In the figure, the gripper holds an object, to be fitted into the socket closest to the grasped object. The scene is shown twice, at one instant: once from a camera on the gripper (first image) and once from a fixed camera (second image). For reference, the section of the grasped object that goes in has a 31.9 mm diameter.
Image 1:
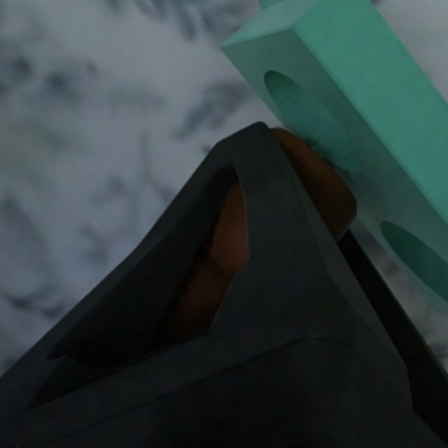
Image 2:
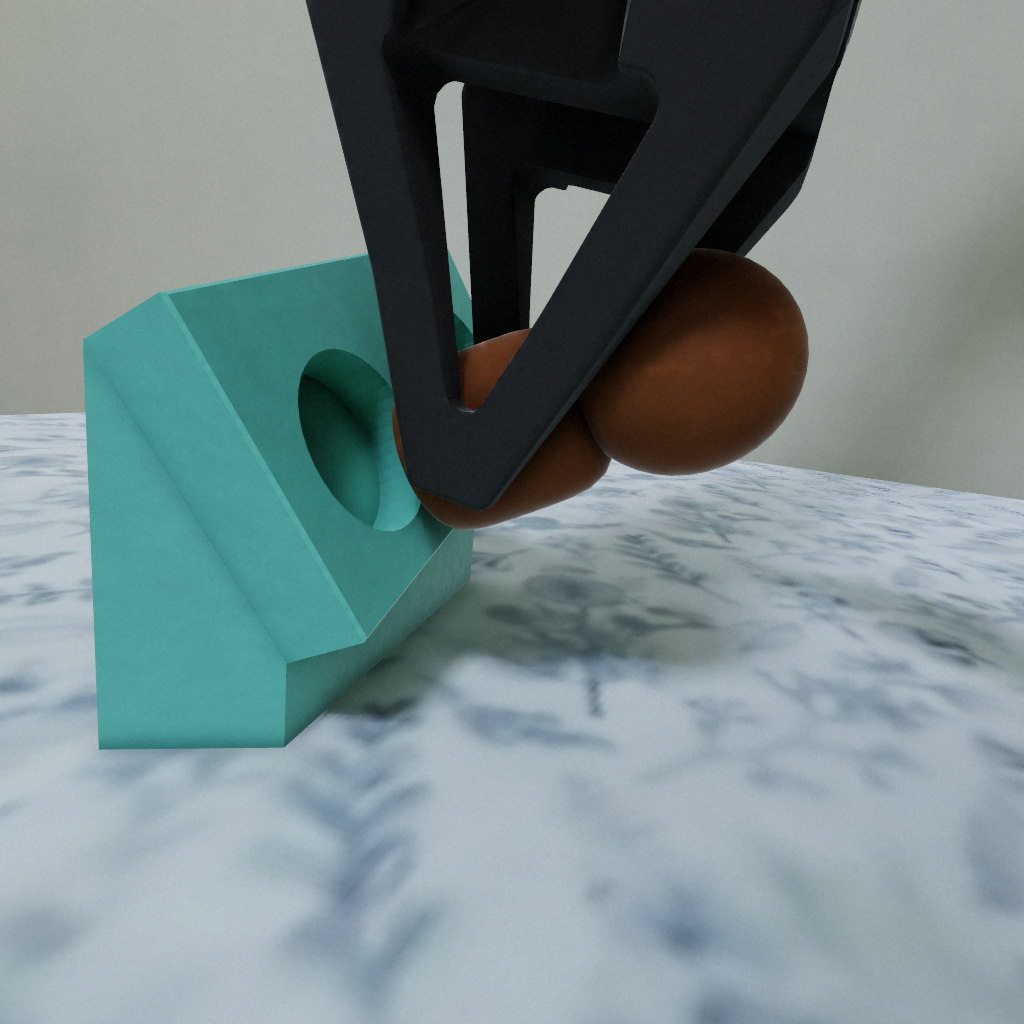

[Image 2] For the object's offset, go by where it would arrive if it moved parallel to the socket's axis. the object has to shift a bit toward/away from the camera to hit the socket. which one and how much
toward, 13.5 mm
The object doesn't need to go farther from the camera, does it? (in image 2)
No, it doesn't.
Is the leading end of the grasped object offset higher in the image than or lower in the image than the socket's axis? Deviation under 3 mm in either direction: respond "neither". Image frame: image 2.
lower
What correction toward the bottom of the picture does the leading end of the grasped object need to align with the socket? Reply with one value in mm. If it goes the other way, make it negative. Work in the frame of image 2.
-6.9
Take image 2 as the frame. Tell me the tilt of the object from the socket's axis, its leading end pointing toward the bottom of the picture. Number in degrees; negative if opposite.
-1
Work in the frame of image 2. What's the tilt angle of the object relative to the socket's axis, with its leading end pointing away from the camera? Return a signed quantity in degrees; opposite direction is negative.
-2
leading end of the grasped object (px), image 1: (315, 166)
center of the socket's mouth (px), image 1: (311, 122)
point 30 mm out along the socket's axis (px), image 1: (216, 217)
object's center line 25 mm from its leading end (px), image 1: (245, 245)
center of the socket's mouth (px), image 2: (367, 439)
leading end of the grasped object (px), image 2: (435, 454)
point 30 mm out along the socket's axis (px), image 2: (520, 376)
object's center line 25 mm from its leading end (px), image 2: (556, 411)
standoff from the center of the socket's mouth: 3.8 mm
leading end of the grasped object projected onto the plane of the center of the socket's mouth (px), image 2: (418, 460)
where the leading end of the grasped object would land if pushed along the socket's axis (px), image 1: (325, 155)
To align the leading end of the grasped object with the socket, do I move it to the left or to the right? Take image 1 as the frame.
left
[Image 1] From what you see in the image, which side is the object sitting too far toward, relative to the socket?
The right
